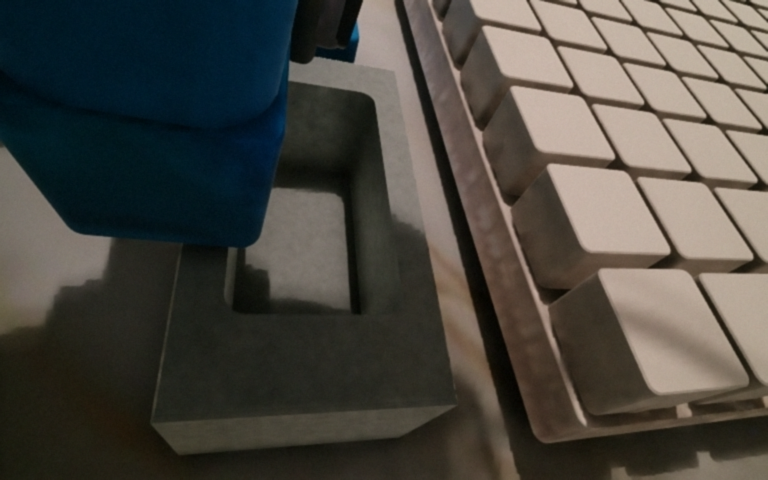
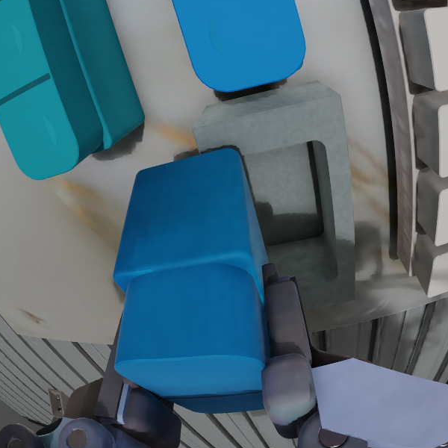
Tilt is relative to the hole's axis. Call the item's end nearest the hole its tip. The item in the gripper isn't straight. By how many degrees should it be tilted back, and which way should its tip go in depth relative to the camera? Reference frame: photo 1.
14°, tip toward the camera
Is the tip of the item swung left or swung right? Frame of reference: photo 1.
It's swung left.
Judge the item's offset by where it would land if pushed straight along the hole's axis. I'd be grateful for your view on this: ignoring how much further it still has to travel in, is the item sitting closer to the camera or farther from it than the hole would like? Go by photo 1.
farther
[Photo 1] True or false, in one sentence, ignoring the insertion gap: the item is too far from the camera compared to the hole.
True, it is too far from the camera.
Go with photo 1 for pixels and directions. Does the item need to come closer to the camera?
Yes.
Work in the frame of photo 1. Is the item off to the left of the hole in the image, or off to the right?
It's off to the left.
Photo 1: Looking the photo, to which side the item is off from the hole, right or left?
Left
